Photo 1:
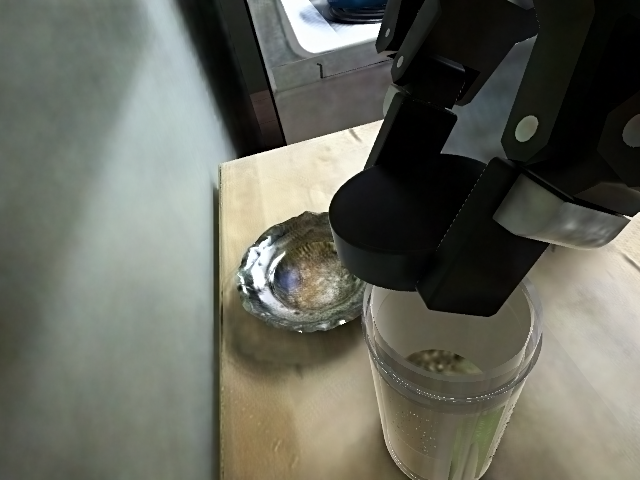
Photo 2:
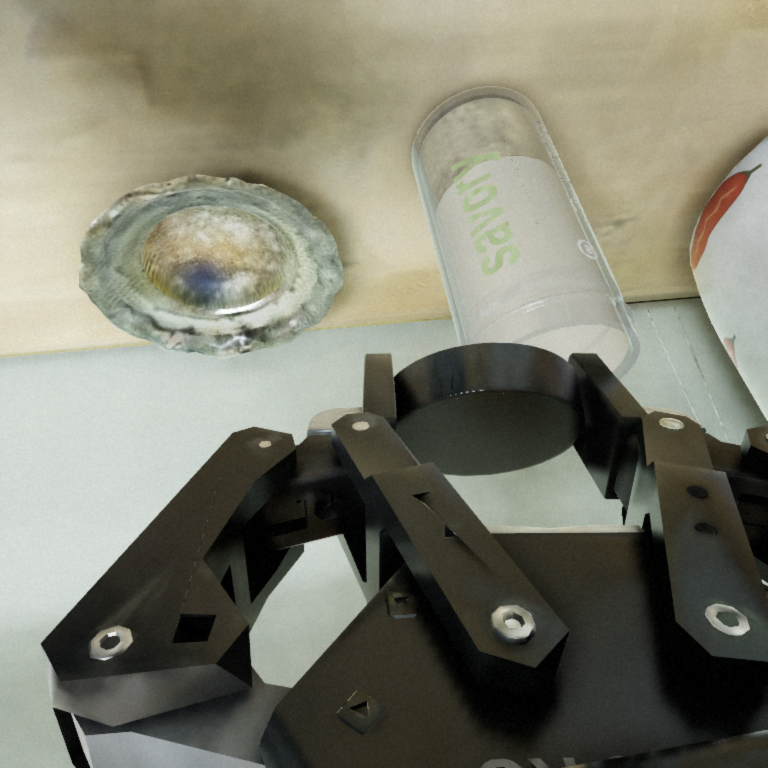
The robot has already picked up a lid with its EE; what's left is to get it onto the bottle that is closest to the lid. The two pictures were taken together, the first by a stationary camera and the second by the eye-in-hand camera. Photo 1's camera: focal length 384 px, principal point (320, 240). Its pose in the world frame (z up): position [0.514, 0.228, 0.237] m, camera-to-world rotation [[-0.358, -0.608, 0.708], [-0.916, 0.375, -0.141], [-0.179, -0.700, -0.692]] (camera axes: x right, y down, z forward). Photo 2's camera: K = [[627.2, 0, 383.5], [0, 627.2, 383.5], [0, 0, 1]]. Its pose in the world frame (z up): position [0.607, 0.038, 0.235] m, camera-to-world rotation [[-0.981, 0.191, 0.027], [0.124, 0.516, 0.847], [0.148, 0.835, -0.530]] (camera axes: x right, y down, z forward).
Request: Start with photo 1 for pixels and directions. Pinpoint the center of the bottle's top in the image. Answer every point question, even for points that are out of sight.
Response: (447, 300)

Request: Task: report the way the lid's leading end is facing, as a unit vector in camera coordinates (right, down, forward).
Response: [0.24, 0.76, 0.60]

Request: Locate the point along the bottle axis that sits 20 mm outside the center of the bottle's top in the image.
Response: (452, 250)

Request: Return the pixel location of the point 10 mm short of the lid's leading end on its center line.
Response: (414, 203)

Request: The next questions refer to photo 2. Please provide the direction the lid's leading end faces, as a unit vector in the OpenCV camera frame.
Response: [-0.03, -0.86, 0.51]

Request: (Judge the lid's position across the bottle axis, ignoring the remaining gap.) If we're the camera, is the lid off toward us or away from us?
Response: toward us

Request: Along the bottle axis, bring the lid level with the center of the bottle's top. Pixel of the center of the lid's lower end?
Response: (474, 379)

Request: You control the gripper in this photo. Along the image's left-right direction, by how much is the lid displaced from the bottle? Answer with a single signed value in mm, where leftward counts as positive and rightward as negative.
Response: +21.2 mm

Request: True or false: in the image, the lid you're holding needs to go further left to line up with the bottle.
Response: False

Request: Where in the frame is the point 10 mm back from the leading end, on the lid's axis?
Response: (483, 429)

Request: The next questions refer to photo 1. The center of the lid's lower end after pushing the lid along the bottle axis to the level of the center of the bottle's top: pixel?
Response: (417, 242)

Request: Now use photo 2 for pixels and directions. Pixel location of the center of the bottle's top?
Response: (556, 372)

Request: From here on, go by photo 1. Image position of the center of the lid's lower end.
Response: (417, 230)

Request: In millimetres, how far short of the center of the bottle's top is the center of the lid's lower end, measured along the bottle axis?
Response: 5.3 mm

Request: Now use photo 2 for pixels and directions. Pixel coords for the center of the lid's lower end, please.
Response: (479, 395)
